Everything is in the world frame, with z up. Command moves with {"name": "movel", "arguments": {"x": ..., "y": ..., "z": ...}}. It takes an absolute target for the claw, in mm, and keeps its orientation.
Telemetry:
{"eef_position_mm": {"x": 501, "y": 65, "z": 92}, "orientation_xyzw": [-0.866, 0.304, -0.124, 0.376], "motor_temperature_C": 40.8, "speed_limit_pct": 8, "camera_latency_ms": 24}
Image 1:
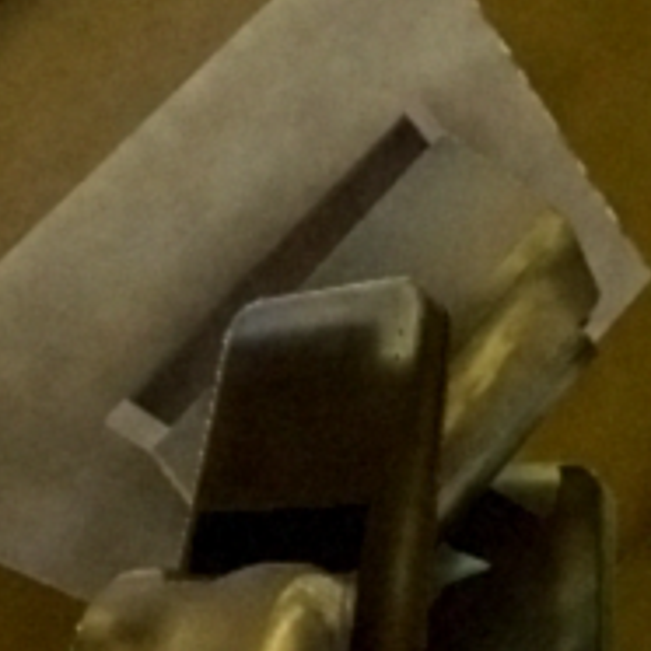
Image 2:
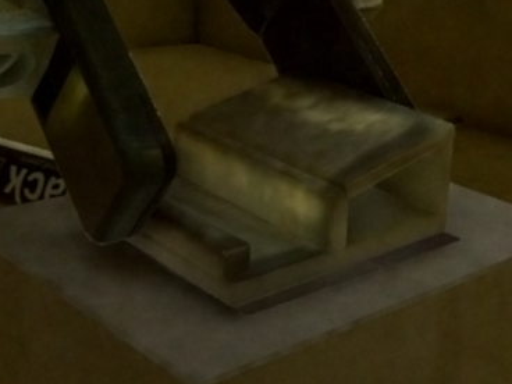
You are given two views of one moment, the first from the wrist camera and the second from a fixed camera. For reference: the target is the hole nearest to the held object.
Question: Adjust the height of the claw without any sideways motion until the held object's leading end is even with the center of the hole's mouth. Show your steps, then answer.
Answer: Now at {"x": 501, "y": 65, "z": 92}
Move by {"x": 0, "y": 0, "z": -2}
x: 501 + 0 = 501
y: 65 + 0 = 65
z: 92 - 2 = 90
=> {"name": "movel", "arguments": {"x": 501, "y": 65, "z": 90}}

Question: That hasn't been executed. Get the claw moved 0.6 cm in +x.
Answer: {"name": "movel", "arguments": {"x": 507, "y": 65, "z": 92}}
